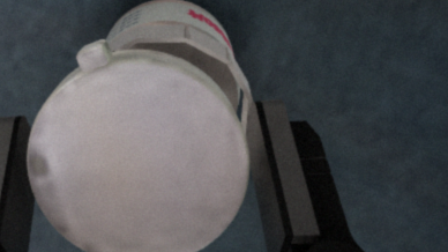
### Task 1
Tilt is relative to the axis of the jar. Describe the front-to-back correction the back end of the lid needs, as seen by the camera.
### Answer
Leaning away from the camera
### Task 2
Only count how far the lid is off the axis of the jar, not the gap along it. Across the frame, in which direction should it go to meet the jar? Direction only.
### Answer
right
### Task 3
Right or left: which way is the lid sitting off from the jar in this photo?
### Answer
left
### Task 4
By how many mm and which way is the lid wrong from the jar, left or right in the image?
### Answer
5.7 mm left
